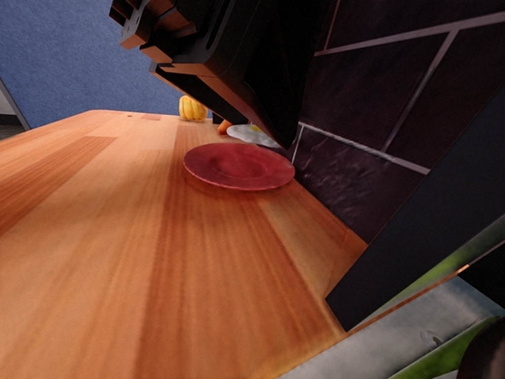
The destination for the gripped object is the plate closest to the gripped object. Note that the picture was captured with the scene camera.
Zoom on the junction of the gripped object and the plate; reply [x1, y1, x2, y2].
[110, 30, 360, 280]
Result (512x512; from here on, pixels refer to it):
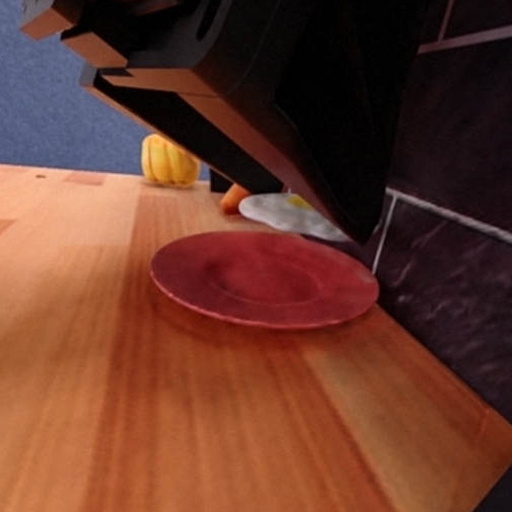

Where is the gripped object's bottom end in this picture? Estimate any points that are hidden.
[311, 220]

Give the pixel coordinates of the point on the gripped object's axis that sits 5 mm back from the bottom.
[313, 208]

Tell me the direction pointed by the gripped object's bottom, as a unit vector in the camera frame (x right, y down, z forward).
[-0.12, 0.83, 0.54]

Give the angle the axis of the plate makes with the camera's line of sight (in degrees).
67.9

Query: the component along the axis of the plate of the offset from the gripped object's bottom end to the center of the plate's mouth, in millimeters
19.4

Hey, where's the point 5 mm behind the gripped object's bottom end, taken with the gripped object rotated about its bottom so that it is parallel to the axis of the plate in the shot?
[313, 208]

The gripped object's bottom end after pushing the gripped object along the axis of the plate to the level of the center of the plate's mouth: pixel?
[304, 263]

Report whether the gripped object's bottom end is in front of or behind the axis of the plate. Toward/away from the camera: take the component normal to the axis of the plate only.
Behind

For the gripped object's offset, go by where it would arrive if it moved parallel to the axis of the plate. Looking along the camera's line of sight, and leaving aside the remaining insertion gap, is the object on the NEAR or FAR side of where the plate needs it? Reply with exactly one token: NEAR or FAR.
FAR

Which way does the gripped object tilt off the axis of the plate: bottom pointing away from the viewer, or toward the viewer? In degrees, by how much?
0.3 deg away
